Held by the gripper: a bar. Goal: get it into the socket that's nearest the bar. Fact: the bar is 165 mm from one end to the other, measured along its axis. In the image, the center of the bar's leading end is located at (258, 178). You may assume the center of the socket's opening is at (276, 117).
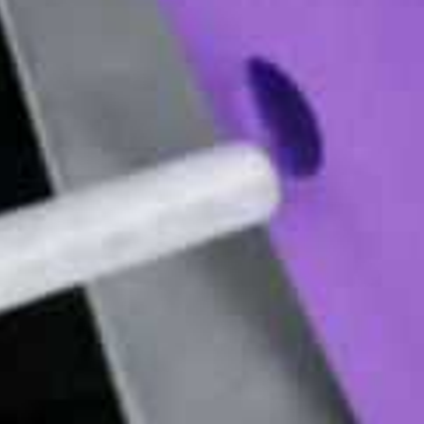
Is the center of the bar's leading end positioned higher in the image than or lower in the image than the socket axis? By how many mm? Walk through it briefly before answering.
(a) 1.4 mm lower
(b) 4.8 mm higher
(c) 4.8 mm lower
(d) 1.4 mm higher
Leading end at (258, 178), socket at (276, 117)
Gap along the axis ≈ 6.0 mm
Pushed straight in, it lands at (299, 154)
Its miss has a component of 43.6 px toward the bottom of the picture
Scale that way ≈ 9.1 px/mm
Offset = 43.6 / 9.1 = 4.8 mm
Final answer: c

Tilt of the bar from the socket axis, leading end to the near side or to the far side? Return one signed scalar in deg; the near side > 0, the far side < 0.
-7

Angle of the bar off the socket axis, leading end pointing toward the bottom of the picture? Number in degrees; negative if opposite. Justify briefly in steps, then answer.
Leading end at (258, 178)
20 mm back along its center line: (105, 226)
If it were straight, that would be at (111, 261)
The difference has a component of 33.2 px toward the top of the picture
At about 9.61 px/mm, that's 33.2 / 9.61 = 3.5 mm
Its back end leans asin(3.5 / 20) = 10° that way, so its leading end points toward the bottom of the picture
Final answer: 10
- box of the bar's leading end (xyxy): [232, 138, 285, 218]
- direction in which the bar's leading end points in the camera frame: [0.90, -0.22, 0.38]
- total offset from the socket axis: 4.8 mm
